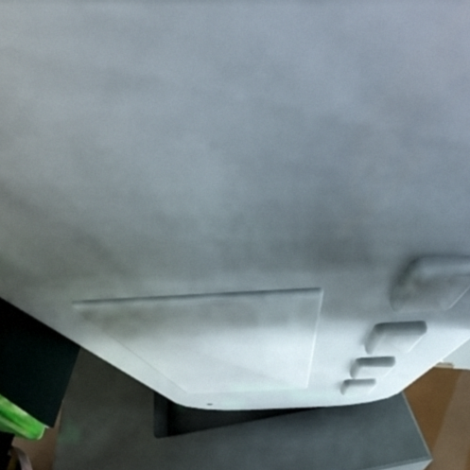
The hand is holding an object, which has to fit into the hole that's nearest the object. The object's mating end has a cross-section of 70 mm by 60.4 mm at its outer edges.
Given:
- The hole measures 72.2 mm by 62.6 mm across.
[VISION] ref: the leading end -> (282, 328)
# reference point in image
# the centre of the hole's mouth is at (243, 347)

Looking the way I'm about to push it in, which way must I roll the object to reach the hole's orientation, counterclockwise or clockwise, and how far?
Counterclockwise, 9°.
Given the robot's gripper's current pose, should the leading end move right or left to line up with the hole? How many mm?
15.9 mm left
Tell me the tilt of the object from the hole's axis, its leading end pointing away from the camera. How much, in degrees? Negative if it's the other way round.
16
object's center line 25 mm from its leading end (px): (280, 302)
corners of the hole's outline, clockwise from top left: (154, 303), (311, 278), (353, 401), (153, 439)
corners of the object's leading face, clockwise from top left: (227, 263), (331, 257), (347, 406), (225, 411)
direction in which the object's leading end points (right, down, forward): [0.06, 0.40, 0.92]
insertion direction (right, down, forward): [0.04, 0.63, 0.77]
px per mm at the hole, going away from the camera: 2.1
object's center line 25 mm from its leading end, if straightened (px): (281, 285)
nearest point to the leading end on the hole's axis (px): (240, 331)
